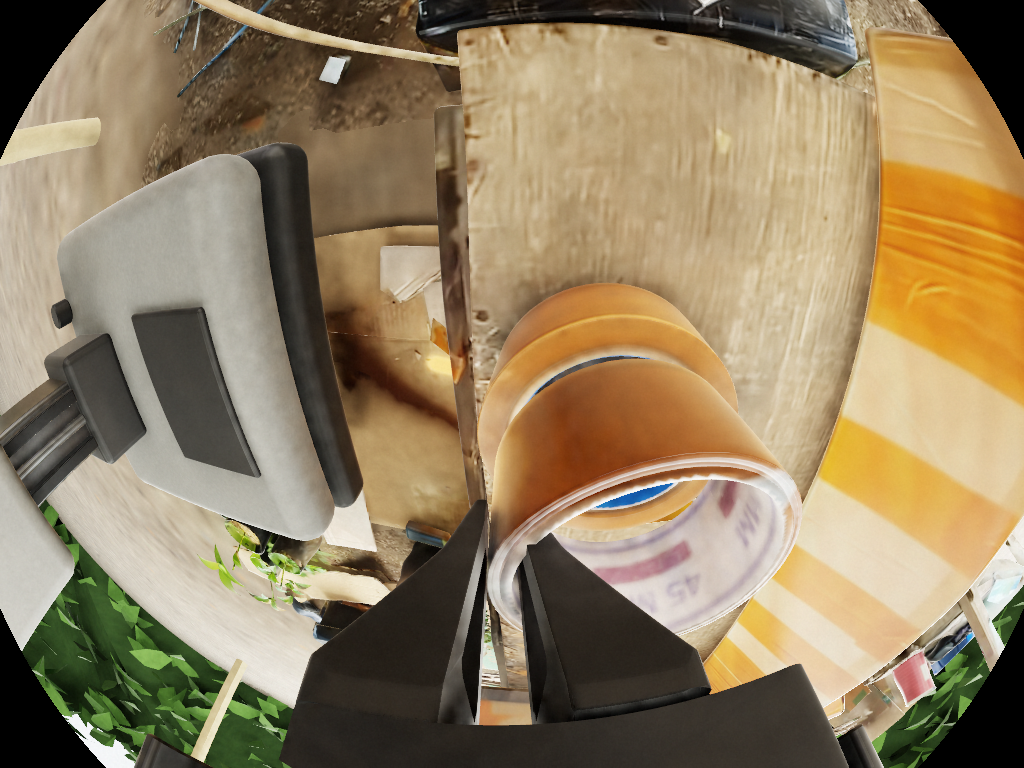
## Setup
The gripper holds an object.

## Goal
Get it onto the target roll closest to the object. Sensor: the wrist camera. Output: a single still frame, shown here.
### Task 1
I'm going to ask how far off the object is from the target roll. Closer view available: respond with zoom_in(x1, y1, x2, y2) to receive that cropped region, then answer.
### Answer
zoom_in(510, 240, 1010, 740)
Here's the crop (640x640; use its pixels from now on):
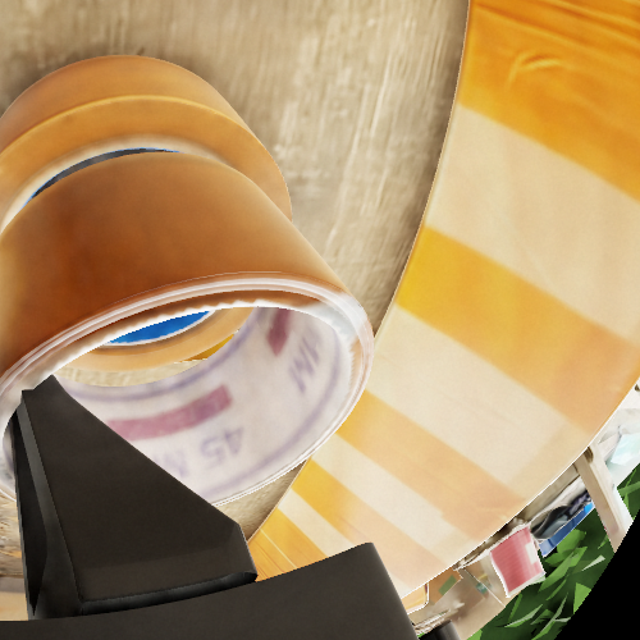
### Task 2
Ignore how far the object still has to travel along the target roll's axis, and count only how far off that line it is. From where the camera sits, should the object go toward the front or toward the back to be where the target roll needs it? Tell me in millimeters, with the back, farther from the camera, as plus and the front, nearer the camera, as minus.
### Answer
+1.3 mm
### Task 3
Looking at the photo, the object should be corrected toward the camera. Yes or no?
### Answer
No
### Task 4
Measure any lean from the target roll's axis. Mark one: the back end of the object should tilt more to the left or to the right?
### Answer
left
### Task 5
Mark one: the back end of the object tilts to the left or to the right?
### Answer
right
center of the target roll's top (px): (130, 263)
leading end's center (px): (140, 299)
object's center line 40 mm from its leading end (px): (170, 417)
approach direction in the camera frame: [0.11, -0.48, 0.87]
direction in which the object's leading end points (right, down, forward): [0.04, -0.47, 0.88]
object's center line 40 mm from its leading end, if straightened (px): (157, 419)
